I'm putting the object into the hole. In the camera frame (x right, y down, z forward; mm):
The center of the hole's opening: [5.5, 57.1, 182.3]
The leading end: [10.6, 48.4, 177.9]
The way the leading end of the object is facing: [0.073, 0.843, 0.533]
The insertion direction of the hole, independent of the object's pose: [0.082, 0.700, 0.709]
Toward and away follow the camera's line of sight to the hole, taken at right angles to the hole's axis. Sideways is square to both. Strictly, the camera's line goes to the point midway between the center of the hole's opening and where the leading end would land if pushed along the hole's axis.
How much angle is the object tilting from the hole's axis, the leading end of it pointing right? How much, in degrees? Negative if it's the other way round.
-1
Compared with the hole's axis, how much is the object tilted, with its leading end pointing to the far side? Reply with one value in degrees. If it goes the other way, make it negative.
-13
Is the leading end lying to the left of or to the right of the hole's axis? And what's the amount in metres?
0.0060 m right
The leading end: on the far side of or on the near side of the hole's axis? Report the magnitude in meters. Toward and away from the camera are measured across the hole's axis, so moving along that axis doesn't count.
0.0027 m to the far side
